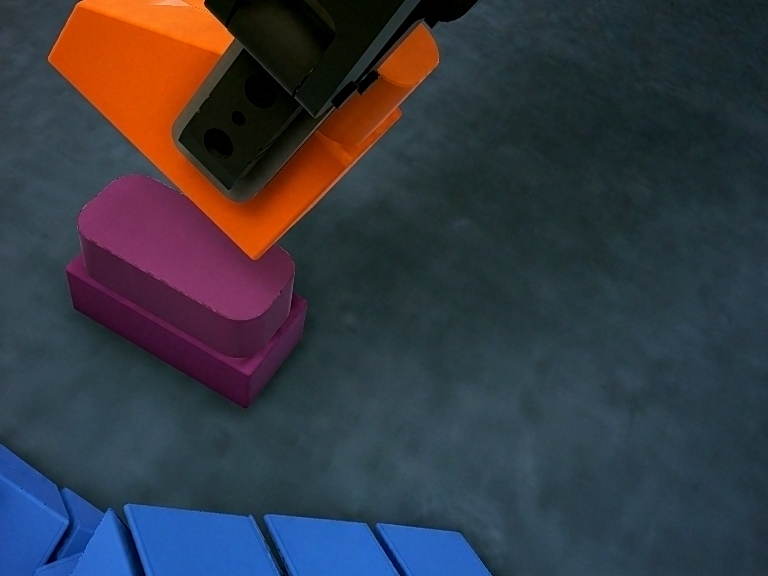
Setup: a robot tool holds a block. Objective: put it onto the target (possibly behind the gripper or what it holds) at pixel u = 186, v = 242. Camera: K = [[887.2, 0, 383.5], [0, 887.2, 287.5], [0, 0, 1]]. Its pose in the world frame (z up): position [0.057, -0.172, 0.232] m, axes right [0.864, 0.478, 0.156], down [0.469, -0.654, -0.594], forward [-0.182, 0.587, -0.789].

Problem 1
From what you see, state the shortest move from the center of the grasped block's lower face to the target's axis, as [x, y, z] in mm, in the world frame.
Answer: [-2.0, 0.1, 0.0]
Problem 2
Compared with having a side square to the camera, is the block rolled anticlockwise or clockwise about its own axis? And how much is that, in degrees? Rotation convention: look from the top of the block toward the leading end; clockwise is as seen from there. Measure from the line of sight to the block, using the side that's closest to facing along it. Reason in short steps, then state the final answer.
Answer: Across its leading end, its midline runs from (89, 39) to (286, 232)
Square to the camera, that would run from (73, 50) to (297, 217)
So it's rolled about 12° clockwise
So: 12° clockwise
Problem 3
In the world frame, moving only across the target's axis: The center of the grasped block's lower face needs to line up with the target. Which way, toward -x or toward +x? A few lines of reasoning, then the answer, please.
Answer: Move to the right ≈ -1.6 mm, along [0.79, 0.61, 0.00]
Move away from the viewer ≈ 1.3 mm, along [-0.61, 0.79, 0.00]
x: -1.6 × 0.79 + 1.3 × -0.61 = -2.1 mm
So: -x
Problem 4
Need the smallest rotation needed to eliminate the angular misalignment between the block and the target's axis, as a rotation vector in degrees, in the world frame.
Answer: [14, -23, 0]
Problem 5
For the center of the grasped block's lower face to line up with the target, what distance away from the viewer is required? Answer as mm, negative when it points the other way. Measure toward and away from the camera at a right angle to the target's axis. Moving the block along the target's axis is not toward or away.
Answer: 1.3
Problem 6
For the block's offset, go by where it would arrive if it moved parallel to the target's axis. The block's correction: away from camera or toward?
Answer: Away from the camera.
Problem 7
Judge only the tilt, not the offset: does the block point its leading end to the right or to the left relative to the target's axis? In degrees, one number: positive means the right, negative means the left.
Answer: -27
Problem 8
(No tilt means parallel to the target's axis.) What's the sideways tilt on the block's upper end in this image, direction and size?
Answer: Right, 27°
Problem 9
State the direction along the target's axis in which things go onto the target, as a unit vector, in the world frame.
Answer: [0.00, 0.00, -1.00]
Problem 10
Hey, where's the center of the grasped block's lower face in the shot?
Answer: (189, 137)
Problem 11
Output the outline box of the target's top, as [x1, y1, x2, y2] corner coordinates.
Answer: [61, 163, 308, 331]
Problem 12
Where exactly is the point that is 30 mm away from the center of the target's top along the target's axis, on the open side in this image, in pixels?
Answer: (184, 165)
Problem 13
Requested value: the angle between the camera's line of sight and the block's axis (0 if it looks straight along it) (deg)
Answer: 49
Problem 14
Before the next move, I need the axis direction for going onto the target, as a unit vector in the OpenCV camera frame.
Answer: [-0.16, 0.59, 0.79]
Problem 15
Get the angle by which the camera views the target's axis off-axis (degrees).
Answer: 39
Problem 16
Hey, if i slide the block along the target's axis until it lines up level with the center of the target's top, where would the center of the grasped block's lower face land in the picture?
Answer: (192, 246)
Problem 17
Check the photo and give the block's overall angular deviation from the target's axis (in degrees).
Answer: 27
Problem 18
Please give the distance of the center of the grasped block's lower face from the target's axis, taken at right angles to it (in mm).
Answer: 2.0
